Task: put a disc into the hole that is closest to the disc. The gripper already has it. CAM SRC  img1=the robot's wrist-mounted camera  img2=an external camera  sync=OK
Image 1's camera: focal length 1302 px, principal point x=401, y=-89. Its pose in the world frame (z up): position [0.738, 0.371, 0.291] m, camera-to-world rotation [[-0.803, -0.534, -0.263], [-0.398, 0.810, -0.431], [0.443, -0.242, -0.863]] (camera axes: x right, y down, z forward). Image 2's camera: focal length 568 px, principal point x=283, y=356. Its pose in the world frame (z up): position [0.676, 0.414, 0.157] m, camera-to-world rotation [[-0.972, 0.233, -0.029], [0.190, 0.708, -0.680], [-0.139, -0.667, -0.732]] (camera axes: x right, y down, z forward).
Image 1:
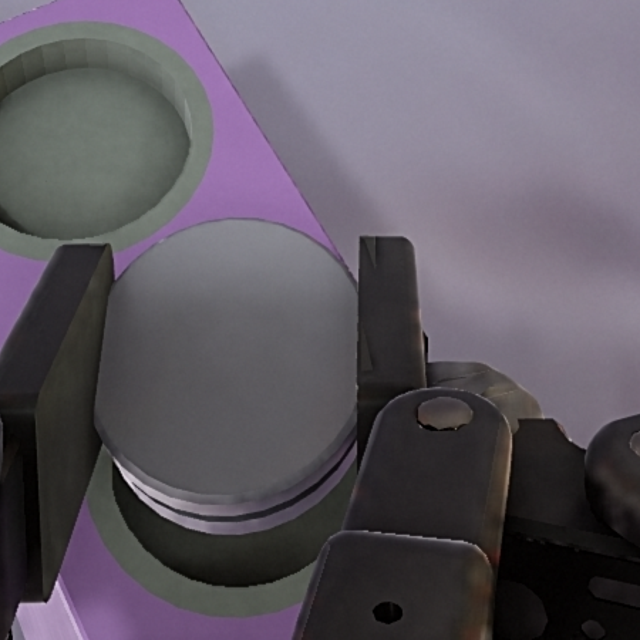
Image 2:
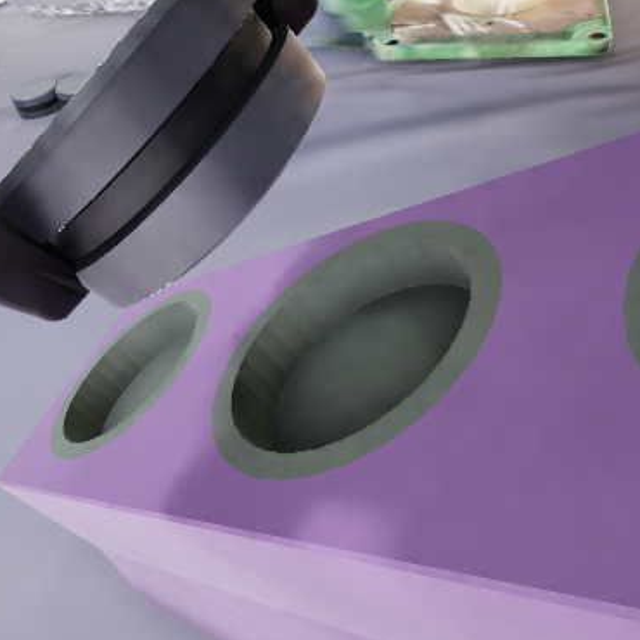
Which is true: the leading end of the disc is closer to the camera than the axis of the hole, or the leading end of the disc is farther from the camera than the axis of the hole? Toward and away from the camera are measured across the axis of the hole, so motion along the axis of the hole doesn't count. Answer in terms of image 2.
Closer
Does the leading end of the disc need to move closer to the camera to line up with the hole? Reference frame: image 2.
No
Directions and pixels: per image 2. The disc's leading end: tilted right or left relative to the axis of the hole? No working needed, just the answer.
Right
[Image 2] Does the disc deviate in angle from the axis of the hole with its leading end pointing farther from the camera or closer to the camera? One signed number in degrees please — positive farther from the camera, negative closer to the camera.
+1
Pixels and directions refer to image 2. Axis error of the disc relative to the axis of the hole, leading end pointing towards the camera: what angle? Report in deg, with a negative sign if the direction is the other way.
-1
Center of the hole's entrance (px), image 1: x=242, y=442
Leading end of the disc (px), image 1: x=240, y=394
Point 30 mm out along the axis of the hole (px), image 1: x=249, y=366
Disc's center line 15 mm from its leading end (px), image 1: x=230, y=351
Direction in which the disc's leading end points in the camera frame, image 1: [-0.02, 0.63, 0.78]
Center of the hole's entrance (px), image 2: x=338, y=335
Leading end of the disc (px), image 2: x=212, y=191
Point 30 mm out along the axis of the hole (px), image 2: x=189, y=156
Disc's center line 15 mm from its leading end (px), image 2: x=100, y=83
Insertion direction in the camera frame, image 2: [0.59, 0.64, 0.49]
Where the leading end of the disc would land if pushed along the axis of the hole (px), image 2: x=340, y=344
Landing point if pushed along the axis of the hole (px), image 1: x=235, y=457
